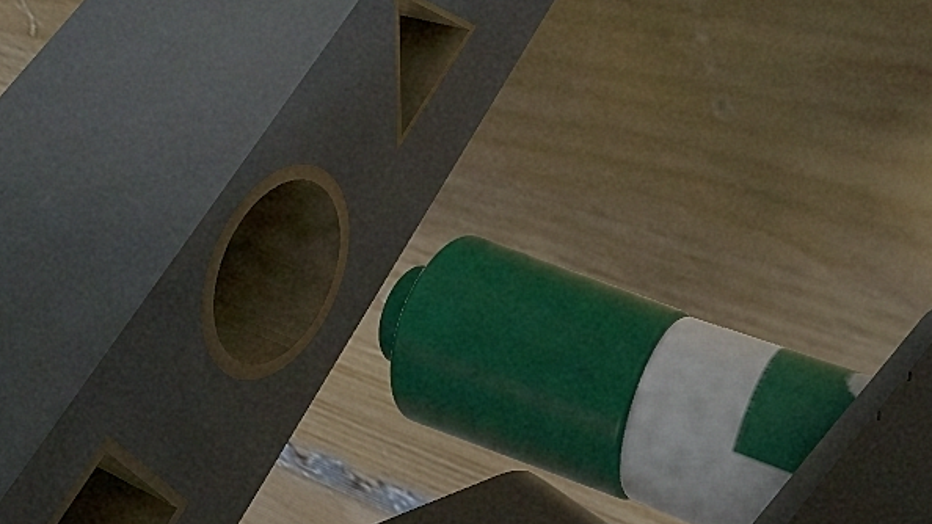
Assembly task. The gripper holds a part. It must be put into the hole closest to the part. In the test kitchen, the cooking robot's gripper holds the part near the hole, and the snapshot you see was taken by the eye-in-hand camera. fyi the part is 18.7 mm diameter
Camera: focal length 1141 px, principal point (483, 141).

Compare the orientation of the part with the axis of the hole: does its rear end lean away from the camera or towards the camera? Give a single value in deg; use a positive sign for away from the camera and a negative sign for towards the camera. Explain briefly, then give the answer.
If it were straight, the part would be seen about 61° from end-on
It's seen about 61° from end-on
Its rear end leans 61 - 61 = 0°
Final answer: 0
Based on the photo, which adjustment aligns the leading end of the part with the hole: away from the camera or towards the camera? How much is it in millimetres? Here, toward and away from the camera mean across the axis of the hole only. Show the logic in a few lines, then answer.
Leading end at (406, 312), hole at (281, 272)
Gap along the axis ≈ 17.7 mm
Pushed straight in, it lands at (269, 263)
Its miss has a component of 14.2 px towards the camera
Scale that way ≈ 5.46 px/mm
Offset = 14.2 / 5.46 = 2.6 mm
Final answer: 2.6 mm away
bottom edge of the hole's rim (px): (245, 364)
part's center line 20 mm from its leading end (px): (586, 379)
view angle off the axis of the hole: 55°
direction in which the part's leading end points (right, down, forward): [-0.85, -0.23, 0.47]
